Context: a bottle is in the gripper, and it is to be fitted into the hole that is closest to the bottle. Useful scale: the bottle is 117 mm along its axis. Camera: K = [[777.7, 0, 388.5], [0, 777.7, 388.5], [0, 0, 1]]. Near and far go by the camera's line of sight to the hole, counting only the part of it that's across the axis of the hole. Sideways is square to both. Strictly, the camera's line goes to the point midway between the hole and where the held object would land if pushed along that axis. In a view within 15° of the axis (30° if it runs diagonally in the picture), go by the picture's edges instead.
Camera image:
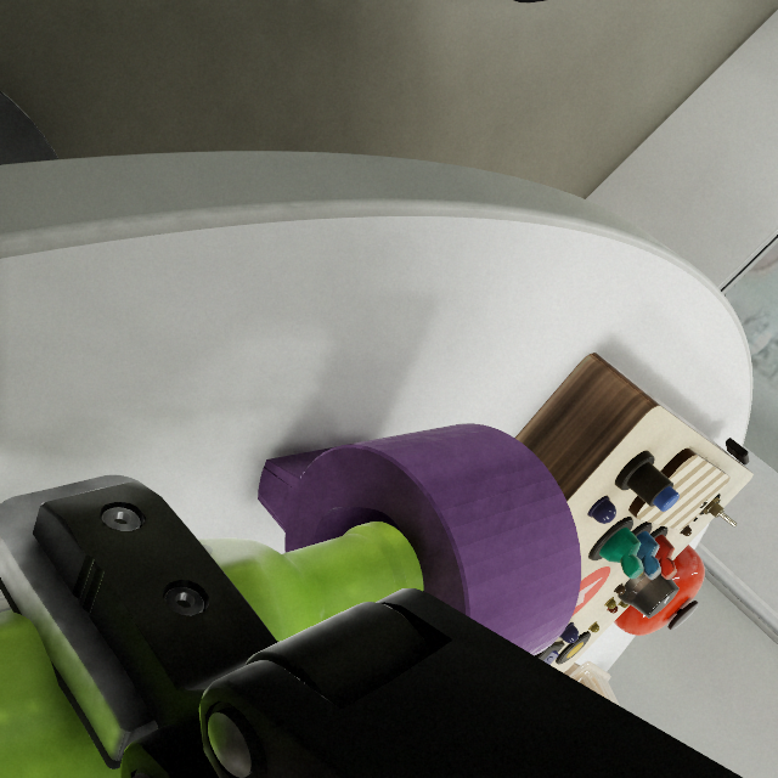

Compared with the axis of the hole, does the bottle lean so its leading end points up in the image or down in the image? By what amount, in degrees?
1° down

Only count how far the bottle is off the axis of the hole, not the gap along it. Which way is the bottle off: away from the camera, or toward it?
toward

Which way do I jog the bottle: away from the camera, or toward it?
away

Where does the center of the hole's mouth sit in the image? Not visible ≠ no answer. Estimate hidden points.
[364, 580]

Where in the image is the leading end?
[386, 574]

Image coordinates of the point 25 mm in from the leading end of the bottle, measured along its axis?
[282, 608]

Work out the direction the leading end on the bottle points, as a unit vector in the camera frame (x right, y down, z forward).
[0.73, -0.08, 0.68]

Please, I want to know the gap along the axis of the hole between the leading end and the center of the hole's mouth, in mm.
1.9

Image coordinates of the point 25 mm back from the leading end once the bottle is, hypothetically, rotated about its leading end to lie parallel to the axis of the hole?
[282, 610]

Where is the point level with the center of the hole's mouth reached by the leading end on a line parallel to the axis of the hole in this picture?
[393, 571]

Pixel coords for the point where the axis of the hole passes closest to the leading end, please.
[357, 583]

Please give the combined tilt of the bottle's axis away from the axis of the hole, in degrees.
1
